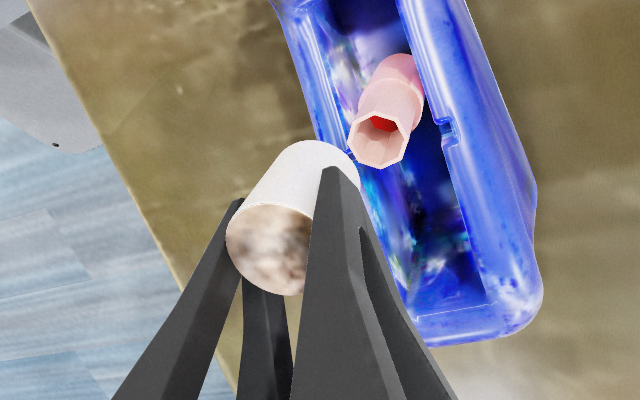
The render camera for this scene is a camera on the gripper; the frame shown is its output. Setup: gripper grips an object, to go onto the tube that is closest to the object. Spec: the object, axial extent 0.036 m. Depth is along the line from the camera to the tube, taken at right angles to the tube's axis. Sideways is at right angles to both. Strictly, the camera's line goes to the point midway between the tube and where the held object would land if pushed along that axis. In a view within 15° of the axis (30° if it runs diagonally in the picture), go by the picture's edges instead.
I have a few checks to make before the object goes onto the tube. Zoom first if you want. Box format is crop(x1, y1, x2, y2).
crop(260, 70, 480, 290)
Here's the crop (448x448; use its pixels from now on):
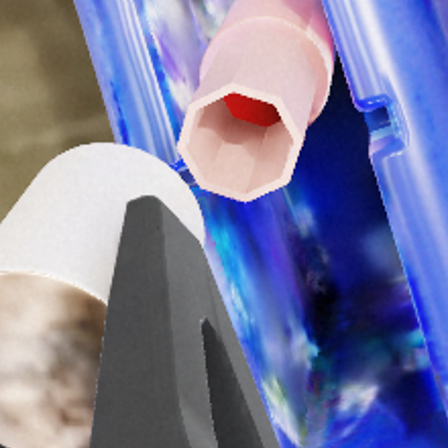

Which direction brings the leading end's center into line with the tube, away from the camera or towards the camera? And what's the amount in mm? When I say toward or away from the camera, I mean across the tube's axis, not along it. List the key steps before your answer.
Leading end at (114, 226), tube at (238, 144)
Gap along the axis ≈ 31.1 mm
Pushed straight on, it lands at (160, 146)
Its miss has a component of 35.1 px away from the camera
Scale that way ≈ 5.58 px/mm
Offset = 35.1 / 5.58 = 6.3 mm
So: towards, 6.3 mm

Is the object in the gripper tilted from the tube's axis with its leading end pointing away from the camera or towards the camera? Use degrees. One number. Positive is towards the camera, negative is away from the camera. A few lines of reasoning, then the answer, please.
If it were straight, the object would be seen about 30° from end-on
It's seen about 31° from end-on
Its rear end leans 31 - 30 = 1° away from the camera, so its leading end points towards the camera
So: 1

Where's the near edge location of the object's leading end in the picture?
(148, 150)

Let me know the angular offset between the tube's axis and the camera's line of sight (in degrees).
23 degrees

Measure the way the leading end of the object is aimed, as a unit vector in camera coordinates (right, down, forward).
[0.24, -0.48, 0.84]

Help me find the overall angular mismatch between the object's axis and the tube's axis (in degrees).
1 degree
